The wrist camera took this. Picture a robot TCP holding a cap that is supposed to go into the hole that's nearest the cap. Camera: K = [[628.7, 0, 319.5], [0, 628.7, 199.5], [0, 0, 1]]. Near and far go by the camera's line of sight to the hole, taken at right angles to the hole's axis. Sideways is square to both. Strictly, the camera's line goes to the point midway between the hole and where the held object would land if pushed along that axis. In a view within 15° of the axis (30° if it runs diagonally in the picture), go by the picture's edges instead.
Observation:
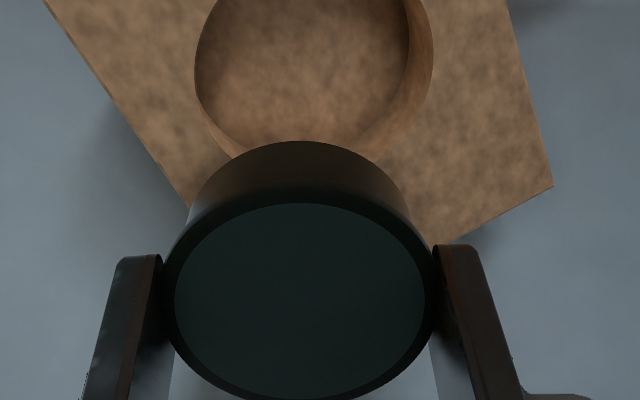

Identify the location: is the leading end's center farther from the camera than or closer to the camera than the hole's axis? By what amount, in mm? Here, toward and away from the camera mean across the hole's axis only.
25.3 mm farther

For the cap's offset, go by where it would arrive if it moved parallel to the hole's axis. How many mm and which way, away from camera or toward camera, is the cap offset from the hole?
25.3 mm away from the camera.

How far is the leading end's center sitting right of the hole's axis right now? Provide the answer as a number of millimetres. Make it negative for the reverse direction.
-18.5

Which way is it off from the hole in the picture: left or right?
Left

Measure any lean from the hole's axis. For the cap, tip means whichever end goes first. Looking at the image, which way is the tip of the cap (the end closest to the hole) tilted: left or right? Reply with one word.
right

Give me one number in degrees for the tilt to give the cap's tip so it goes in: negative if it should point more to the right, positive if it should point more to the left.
+12°
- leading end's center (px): (300, 243)
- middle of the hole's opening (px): (319, 75)
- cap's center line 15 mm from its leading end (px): (300, 291)
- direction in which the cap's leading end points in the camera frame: [-0.03, -0.50, 0.87]
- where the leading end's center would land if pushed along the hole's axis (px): (292, 224)
